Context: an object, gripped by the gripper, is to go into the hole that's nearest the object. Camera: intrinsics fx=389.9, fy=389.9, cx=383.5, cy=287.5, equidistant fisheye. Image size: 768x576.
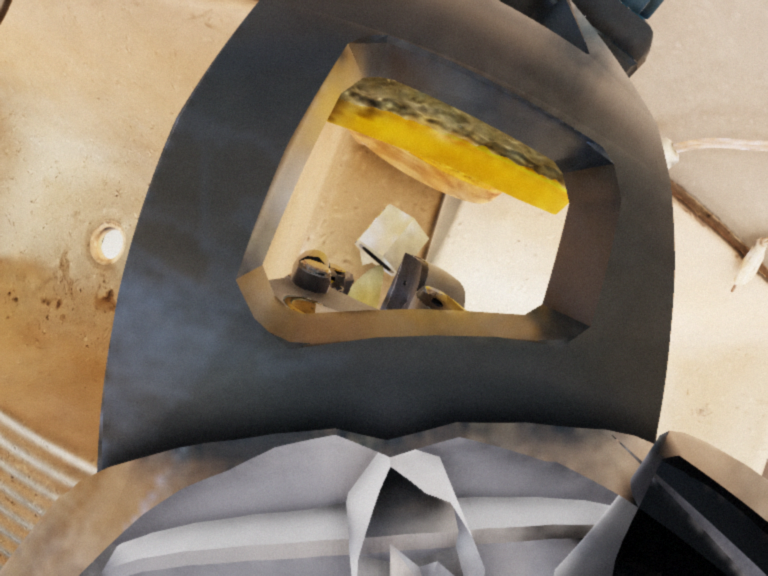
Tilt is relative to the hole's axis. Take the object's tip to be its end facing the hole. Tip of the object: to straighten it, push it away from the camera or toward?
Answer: Toward
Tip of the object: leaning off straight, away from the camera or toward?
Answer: Away
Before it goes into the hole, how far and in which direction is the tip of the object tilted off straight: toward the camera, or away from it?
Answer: 10.4° away from the camera
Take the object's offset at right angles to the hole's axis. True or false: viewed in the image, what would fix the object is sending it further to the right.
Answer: False
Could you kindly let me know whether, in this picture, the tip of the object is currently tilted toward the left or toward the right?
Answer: The tip is tilted toward the left.
